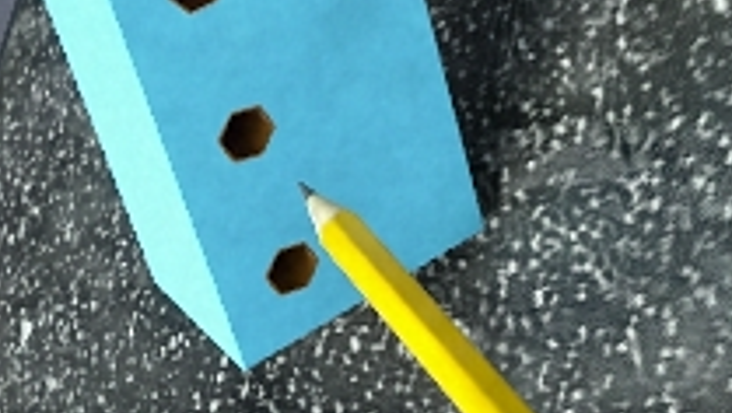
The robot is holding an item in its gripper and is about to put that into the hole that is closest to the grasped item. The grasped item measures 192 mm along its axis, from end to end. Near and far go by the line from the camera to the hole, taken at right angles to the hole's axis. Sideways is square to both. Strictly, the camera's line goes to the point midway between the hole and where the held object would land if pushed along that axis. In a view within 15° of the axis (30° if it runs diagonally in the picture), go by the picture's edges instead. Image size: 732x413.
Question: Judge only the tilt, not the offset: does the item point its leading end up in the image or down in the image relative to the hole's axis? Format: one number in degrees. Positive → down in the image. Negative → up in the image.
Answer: -6
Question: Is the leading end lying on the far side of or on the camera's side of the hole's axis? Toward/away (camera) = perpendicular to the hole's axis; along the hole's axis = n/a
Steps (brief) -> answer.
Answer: Leading end at x=299, y=183, hole at x=246, y=134
Gap along the axis ≈ 13.3 mm
Pushed straight in, it lands at x=258, y=150
Its miss has a component of 19.0 px away from the camera
Scale that way ≈ 5.25 px/mm
Offset = 19.0 / 5.25 = 3.6 mm
So: Far side
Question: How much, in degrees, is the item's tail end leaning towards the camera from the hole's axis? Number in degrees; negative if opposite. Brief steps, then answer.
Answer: If it were straight, the item would be seen about 38° from end-on
It's seen about 38° from end-on
Its tail end leans 38 - 38 = 0°
So: 0
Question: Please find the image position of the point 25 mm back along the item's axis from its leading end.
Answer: x=371, y=267
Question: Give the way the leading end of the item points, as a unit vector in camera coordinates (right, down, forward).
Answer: [-0.52, -0.44, 0.73]
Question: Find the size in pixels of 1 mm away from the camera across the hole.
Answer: 5.3
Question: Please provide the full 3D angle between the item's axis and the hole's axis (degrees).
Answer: 6
